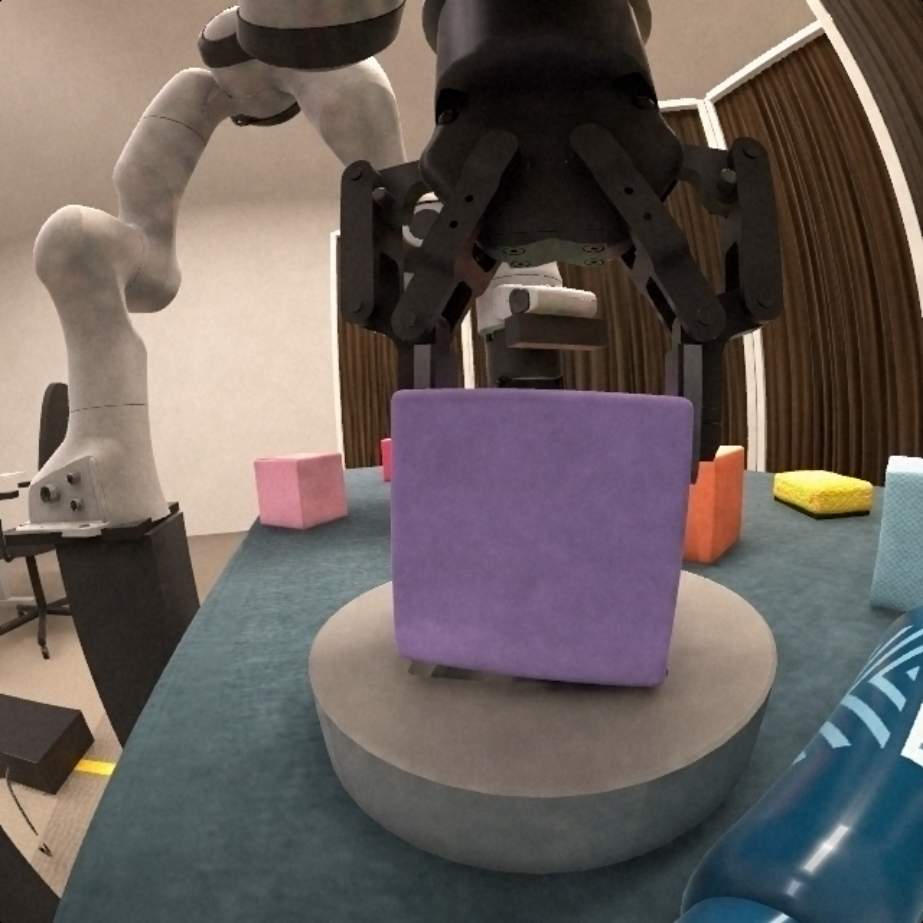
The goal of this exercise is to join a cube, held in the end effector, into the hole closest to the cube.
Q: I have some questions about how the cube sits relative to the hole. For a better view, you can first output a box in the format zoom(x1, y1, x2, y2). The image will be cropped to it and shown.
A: zoom(220, 360, 760, 900)
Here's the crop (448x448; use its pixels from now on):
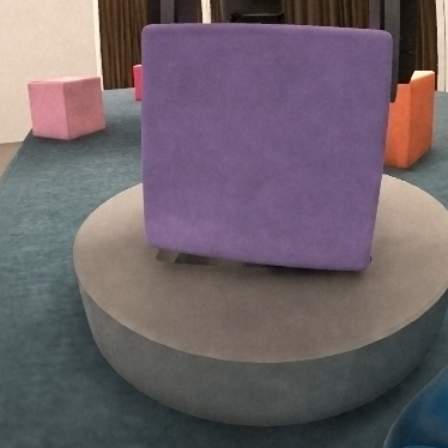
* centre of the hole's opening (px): [267, 217]
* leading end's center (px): [267, 217]
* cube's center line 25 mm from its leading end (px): [271, 155]
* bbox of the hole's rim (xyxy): [153, 183, 375, 264]
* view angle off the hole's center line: 63 degrees
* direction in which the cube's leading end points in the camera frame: [-0.01, 0.99, 0.10]
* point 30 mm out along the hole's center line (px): [267, 147]
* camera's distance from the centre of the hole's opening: 15.4 cm
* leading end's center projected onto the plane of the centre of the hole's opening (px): [267, 226]
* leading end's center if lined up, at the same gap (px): [267, 209]
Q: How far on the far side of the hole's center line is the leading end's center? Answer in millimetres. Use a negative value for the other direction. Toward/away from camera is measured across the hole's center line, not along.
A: -7.2
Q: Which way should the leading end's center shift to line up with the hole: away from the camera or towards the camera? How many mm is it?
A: 7.2 mm away
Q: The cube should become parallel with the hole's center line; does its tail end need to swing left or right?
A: left
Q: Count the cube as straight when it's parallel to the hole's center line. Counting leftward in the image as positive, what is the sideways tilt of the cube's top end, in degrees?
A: -4°
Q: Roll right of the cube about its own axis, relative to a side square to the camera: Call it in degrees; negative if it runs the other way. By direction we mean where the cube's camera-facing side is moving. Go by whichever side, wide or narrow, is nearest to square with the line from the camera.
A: -5
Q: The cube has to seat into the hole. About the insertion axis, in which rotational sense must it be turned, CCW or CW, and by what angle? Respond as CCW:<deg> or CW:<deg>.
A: CCW:4
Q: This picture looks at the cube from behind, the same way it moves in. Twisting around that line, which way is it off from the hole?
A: Clockwise.
